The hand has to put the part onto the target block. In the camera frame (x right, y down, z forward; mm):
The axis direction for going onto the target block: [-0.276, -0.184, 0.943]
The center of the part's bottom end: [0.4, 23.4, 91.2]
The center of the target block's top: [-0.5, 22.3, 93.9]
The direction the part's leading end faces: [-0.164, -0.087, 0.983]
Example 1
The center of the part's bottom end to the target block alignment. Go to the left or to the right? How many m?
left, 0.0001 m
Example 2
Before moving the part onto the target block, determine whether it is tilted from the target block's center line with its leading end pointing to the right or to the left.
right
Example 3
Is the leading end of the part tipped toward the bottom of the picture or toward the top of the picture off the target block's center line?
down
